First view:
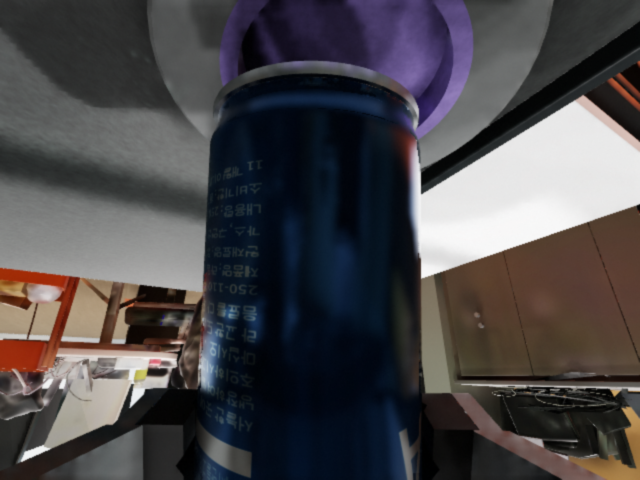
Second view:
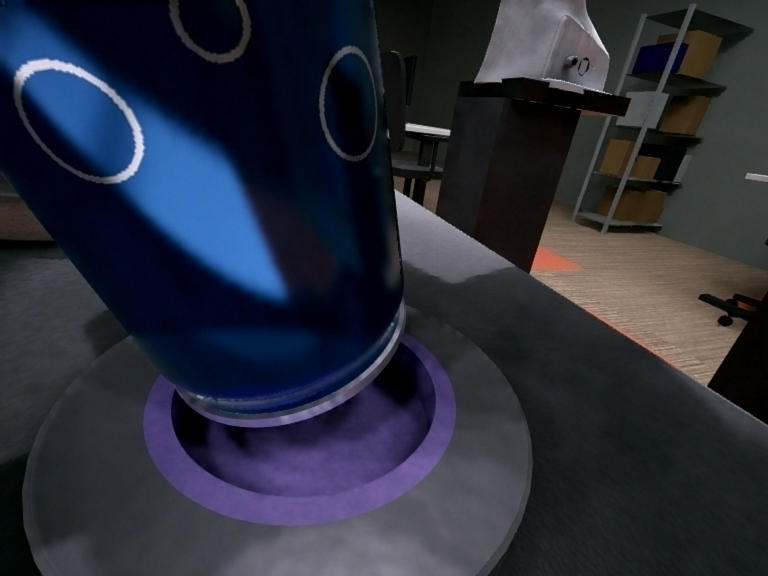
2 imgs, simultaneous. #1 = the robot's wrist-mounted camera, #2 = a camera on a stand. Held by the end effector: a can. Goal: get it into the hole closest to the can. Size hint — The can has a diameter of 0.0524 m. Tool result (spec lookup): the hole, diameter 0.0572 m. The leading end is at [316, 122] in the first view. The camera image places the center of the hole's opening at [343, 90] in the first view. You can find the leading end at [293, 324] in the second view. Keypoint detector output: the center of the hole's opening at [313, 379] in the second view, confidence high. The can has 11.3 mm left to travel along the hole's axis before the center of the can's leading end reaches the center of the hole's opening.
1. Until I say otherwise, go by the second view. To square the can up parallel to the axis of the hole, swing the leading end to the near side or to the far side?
Near side
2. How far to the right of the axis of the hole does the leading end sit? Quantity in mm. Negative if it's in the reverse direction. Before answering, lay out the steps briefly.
Leading end at [293, 324], hole at [313, 379]
Gap along the axis ≈ 11.3 mm
Pushed straight in, it lands at [293, 363]
Its miss has a component of 20.7 px left
Scale that way ≈ 4.32 px/mm
Offset = 20.7 / 4.32 = 4.8 mm
So: -4.8
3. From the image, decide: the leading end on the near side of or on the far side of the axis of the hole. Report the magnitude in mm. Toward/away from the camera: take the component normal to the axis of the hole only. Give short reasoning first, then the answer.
The second view: leading end at [293, 324], hole at [313, 379]
The first view: leading end at [316, 122], hole at [343, 90]
Let g be the gap along the axis, d the offset away from the second view's camera, and s the offset to the right in the second view
s ≈ -4.8 mm
In the second view it looks 12.2 mm out along the axis: 0.76 g + 0.64 d + 0.02 s = 12.2
In the first view it looks 7.1 mm out along the axis: 0.66 g - 0.52 d - 0.54 s = 7.1
Solving: g = 11.3 mm, d = 5.7 mm
So: 5.7 mm to the far side
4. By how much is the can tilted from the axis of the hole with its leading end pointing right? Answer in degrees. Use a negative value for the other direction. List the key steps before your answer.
Leading end at [293, 324]
50 mm back along its center line: [198, 75]
If it were straight, that would be at [297, 73]
The difference has a component of 91.0 px left
At about 6.79 px/mm, that's 91.0 / 6.79 = 13.4 mm
Its tail end leans asin(13.4 / 50) = 16° that way, so its leading end points right
So: 16
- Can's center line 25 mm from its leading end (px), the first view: [314, 215]
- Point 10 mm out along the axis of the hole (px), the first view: [344, 117]
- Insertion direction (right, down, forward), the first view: [0.00, -0.92, 0.40]
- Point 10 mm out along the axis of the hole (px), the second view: [314, 343]
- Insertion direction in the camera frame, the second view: [-0.12, 0.90, 0.43]
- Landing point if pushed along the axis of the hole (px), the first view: [316, 90]
